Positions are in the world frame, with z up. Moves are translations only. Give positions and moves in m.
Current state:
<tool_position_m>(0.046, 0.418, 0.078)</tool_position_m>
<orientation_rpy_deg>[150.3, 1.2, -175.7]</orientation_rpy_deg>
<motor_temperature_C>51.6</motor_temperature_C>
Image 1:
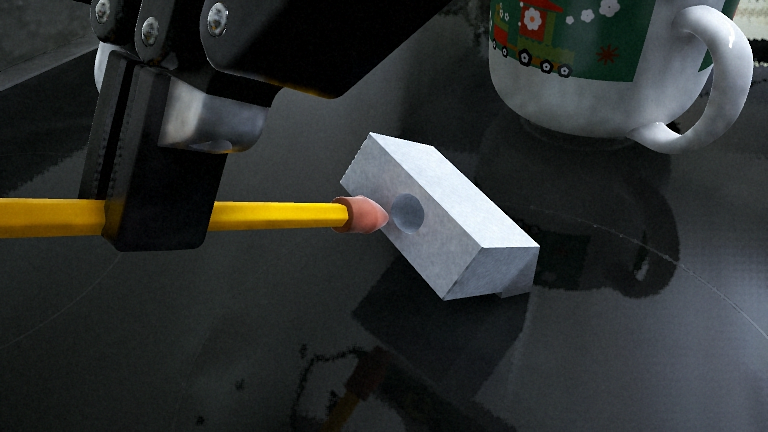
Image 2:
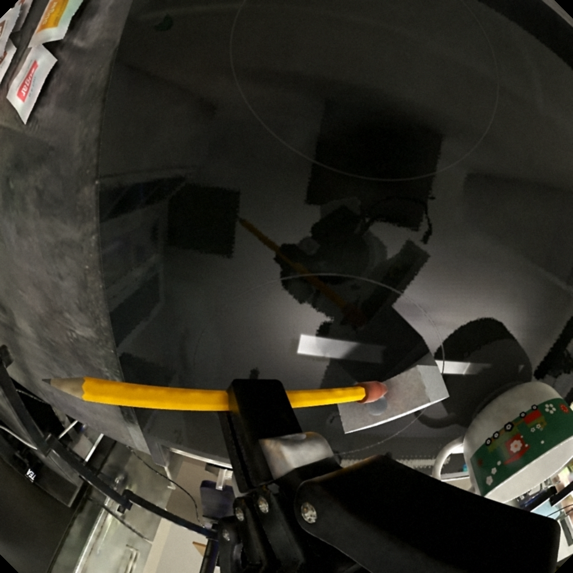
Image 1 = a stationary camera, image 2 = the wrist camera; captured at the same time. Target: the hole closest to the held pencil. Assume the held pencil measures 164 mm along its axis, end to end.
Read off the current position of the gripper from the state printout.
(0.046, 0.418, 0.078)
